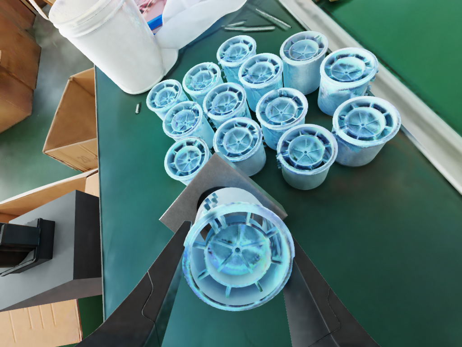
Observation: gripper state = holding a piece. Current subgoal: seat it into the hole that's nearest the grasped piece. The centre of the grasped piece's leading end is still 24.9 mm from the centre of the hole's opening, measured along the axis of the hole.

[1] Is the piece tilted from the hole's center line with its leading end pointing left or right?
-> Left
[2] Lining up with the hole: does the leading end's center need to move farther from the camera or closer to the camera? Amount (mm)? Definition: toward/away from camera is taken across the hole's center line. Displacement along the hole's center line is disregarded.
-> Farther, 7.7 mm
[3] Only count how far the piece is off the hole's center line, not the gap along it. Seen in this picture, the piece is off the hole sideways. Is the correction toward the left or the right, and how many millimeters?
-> Toward the left, 7.4 mm
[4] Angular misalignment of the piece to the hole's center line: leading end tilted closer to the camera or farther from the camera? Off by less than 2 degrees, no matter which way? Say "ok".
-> Farther
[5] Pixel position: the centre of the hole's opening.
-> [222, 216]
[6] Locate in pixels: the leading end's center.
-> [230, 221]
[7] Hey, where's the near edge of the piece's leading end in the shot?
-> [240, 188]
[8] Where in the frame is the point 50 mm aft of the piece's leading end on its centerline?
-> [238, 254]
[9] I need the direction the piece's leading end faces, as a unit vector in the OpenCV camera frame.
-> [-0.08, -0.11, 0.99]
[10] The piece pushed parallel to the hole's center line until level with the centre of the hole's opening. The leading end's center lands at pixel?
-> [233, 210]
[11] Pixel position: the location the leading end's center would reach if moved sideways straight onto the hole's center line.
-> [218, 227]
